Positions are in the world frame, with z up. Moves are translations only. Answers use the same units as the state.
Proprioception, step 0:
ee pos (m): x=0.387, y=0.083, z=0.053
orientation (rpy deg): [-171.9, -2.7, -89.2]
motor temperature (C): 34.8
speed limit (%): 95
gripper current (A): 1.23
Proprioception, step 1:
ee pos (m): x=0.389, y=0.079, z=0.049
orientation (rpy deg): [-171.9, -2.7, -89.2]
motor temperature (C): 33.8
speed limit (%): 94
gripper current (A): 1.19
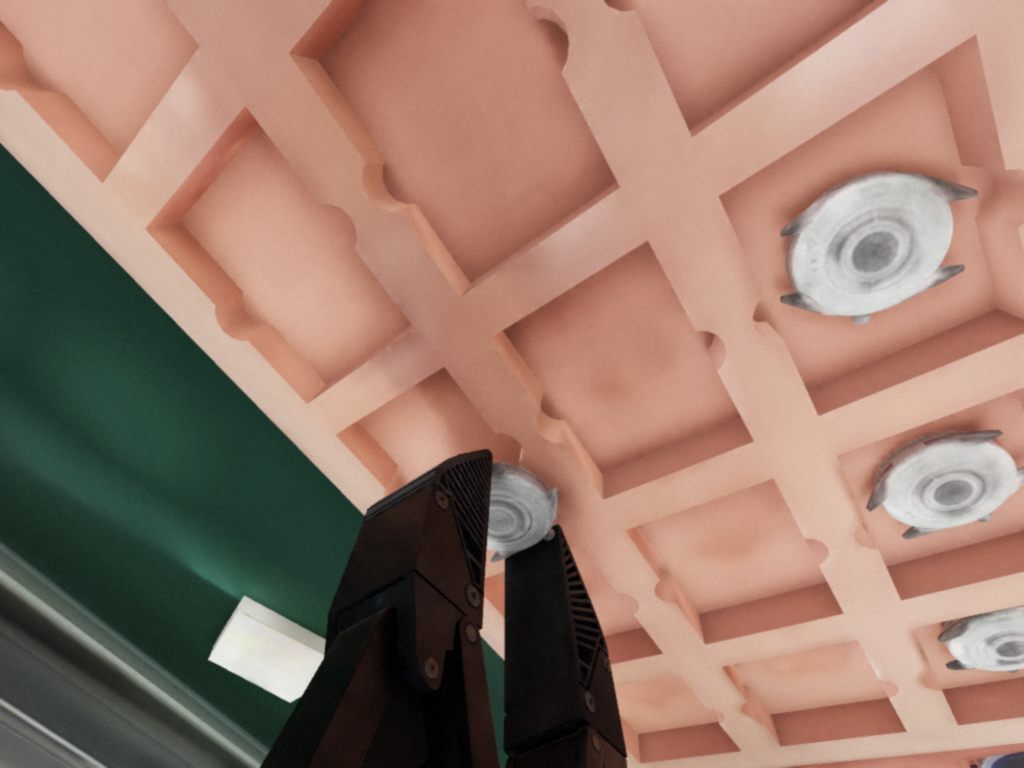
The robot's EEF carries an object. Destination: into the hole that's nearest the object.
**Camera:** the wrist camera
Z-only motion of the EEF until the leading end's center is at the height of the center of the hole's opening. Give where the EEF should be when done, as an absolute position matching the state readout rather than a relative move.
x=0.389, y=0.079, z=0.039

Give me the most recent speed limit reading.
94%

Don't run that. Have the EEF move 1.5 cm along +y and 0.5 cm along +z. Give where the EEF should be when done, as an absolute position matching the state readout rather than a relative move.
x=0.389, y=0.094, z=0.054
